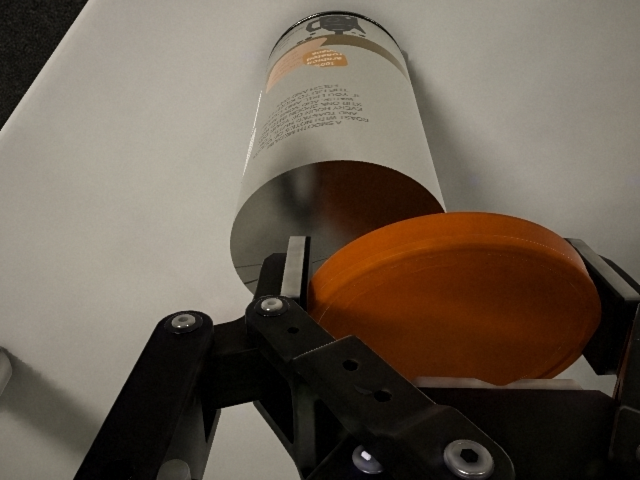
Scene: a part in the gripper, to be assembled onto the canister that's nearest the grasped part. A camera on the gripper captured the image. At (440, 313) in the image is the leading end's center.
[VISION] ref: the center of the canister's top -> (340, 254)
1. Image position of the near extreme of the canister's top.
(323, 160)
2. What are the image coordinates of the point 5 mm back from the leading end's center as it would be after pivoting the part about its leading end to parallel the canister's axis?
(443, 327)
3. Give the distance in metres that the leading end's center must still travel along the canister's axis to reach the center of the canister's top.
0.032 m
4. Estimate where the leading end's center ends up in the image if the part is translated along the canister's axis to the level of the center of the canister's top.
(424, 237)
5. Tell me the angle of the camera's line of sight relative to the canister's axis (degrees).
43
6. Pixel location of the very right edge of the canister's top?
(452, 241)
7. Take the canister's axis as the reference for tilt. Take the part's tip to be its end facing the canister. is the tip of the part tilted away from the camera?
no
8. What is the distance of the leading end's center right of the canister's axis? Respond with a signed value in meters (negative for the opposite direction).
0.027
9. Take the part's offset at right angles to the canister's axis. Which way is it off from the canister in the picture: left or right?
Right
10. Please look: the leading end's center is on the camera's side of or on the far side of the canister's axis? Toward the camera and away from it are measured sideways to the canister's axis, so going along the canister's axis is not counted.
camera's side
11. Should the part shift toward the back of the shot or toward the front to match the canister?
Toward the back
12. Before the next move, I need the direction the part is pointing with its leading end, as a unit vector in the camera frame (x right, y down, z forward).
[0.00, -0.72, 0.70]
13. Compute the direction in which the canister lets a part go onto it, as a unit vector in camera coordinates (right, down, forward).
[0.01, -0.66, 0.75]
